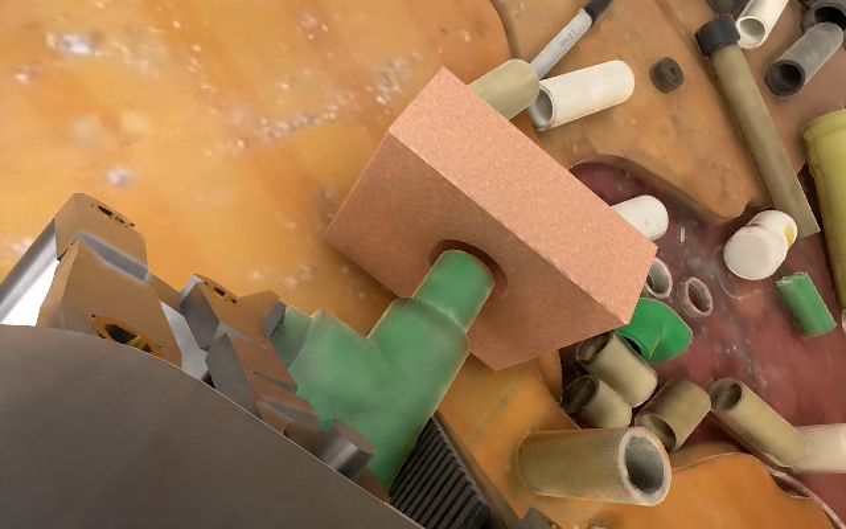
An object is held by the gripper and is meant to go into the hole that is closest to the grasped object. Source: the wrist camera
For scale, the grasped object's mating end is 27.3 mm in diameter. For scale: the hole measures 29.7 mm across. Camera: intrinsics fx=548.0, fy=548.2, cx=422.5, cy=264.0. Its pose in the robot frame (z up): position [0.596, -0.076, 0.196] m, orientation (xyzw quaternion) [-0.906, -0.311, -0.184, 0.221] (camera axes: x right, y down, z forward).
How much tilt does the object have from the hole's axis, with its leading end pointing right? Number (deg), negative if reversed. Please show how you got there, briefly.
Leading end at [467, 271]
50 mm back along its center line: [384, 400]
If it were straight, that would be at [386, 401]
The difference has a component of 2.1 px left
At about 3.65 px/mm, that's 2.1 / 3.65 = 0.6 mm
Its back end leans asin(0.6 / 50) = 1° that way, so its leading end points right
So: +1
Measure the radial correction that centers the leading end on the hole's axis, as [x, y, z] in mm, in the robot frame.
[1.8, 0.0, -4.9]
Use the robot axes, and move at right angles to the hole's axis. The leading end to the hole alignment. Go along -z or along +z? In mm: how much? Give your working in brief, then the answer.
Move right ≈ 0.2 mm, along [0.95, 0.00, 0.31]
Move farther from the camera ≈ 5.2 mm, along [0.31, 0.00, -0.95]
z: 0.2 × 0.31 + 5.2 × -0.95 = -4.9 mm
So: 4.9 mm -z
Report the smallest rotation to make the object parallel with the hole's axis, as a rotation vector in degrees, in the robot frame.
[0, 0, 1]
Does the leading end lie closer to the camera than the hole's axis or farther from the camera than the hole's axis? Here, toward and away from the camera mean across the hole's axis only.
Closer
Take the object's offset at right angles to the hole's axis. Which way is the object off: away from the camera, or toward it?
toward
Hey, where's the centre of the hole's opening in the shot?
[467, 272]
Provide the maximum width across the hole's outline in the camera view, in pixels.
90
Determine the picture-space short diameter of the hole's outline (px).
48
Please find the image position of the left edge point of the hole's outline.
[429, 248]
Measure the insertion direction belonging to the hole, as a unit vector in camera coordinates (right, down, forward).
[0.48, -0.71, 0.51]
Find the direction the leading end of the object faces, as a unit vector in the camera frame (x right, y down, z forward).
[0.49, -0.70, 0.51]
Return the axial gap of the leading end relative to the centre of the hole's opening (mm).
3.1
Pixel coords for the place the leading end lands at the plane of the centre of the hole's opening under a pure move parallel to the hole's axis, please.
[471, 264]
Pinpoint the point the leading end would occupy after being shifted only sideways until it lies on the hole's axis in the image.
[463, 278]
